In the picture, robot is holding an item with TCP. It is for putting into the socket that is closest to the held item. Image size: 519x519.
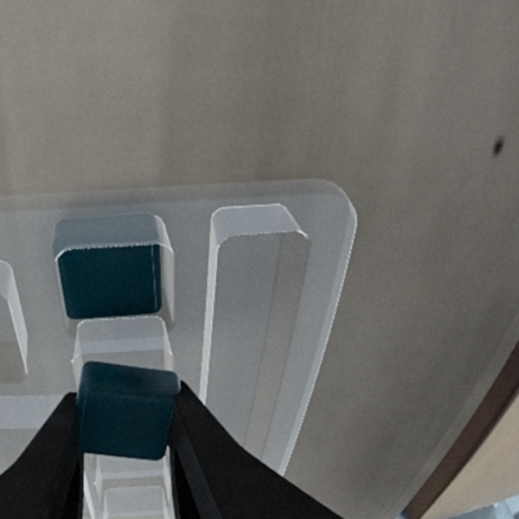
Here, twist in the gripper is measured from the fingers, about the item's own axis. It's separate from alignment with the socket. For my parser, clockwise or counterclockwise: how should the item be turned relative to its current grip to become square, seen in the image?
counterclockwise
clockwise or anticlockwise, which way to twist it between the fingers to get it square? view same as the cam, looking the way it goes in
anticlockwise
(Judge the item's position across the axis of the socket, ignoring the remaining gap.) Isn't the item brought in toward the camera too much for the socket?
Yes
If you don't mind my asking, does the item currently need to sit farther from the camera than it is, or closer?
farther
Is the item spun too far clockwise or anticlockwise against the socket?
clockwise
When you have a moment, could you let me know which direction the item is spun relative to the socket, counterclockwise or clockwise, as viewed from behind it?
Clockwise
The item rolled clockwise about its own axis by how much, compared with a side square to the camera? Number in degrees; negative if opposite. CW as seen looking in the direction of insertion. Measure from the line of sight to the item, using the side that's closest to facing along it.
7
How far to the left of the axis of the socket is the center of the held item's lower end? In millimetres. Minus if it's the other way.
0
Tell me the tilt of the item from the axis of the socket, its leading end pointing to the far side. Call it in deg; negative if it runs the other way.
10
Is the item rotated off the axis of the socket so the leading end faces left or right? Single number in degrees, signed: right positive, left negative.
3
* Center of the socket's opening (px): [124, 386]
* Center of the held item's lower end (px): [124, 397]
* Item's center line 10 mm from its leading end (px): [124, 429]
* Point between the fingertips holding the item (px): [125, 406]
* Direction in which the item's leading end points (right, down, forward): [0.00, -0.37, 0.93]
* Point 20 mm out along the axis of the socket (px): [128, 461]
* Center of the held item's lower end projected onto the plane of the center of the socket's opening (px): [123, 379]
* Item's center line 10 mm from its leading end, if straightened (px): [126, 434]
